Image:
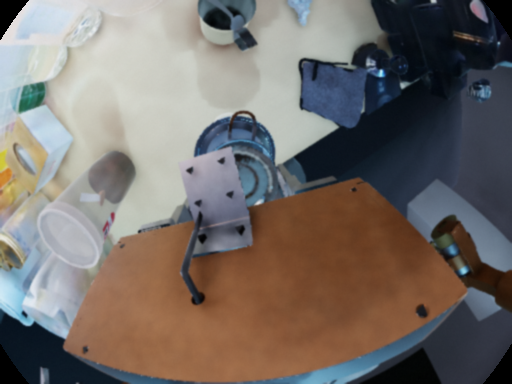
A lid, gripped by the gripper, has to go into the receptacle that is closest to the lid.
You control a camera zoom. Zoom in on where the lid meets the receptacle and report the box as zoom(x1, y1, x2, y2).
zoom(190, 130, 310, 250)
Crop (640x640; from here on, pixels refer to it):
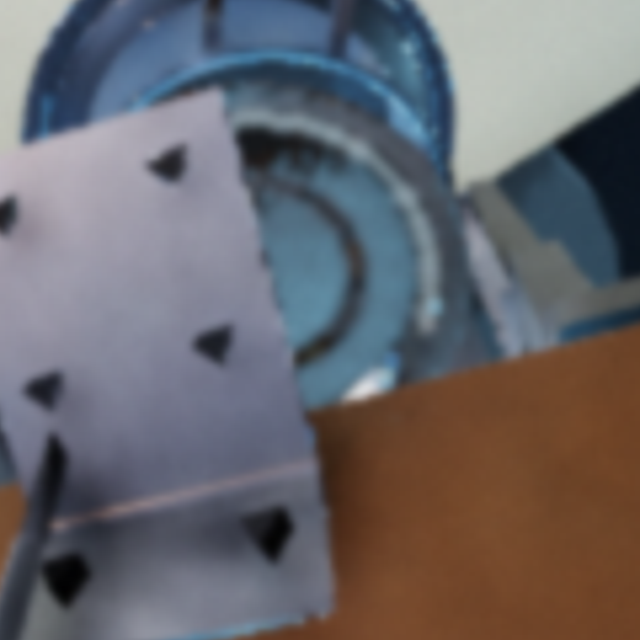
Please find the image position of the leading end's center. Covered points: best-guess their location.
(254, 275)
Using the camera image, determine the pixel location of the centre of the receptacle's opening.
(266, 235)
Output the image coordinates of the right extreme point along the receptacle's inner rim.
(442, 193)
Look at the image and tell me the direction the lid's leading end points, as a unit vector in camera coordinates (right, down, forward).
[-0.07, -0.49, 0.87]
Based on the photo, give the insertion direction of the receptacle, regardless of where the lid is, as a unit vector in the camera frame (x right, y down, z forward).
[-0.18, -0.52, 0.83]
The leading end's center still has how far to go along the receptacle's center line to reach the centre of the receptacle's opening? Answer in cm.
0.78 cm
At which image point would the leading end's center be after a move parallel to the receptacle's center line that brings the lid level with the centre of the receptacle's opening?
(249, 254)
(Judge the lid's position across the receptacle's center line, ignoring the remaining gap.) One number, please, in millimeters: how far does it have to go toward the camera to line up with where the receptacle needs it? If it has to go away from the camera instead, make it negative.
+3.0 mm
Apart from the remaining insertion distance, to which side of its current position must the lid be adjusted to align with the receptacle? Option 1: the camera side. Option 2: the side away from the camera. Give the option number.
1
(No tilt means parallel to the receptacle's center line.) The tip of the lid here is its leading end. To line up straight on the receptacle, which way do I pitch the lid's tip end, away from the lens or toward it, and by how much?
Toward the lens, 4°
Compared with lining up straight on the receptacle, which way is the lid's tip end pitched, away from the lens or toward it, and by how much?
Away from the lens, 4°
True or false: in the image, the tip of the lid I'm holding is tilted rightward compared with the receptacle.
True
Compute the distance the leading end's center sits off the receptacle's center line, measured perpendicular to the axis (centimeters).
0.48 cm
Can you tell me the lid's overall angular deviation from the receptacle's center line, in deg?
7 degrees
